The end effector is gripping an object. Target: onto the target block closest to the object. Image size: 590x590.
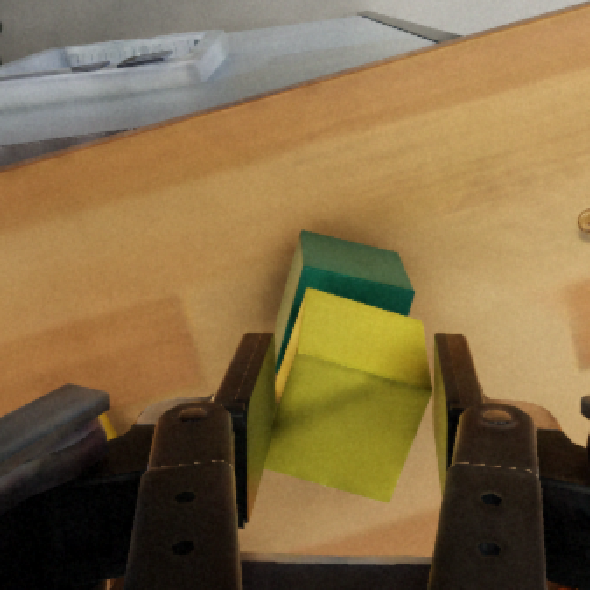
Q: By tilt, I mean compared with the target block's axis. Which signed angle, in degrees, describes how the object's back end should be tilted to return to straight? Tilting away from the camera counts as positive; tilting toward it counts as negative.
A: -3°
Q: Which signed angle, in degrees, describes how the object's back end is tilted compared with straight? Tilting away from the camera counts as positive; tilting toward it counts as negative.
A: +3°
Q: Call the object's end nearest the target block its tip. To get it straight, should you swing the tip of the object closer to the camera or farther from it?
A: farther
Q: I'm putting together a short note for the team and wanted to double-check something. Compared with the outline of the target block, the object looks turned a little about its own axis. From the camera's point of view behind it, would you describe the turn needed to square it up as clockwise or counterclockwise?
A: Counterclockwise
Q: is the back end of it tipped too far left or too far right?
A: left
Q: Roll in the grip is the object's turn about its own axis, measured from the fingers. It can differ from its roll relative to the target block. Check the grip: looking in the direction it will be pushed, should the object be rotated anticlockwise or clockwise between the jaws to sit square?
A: It should be rotated anticlockwise between the jaws.
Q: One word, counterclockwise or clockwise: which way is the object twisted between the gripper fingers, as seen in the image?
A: clockwise
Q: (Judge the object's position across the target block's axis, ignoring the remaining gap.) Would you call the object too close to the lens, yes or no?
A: No
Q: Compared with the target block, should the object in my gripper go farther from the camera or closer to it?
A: It should go closer to the camera.
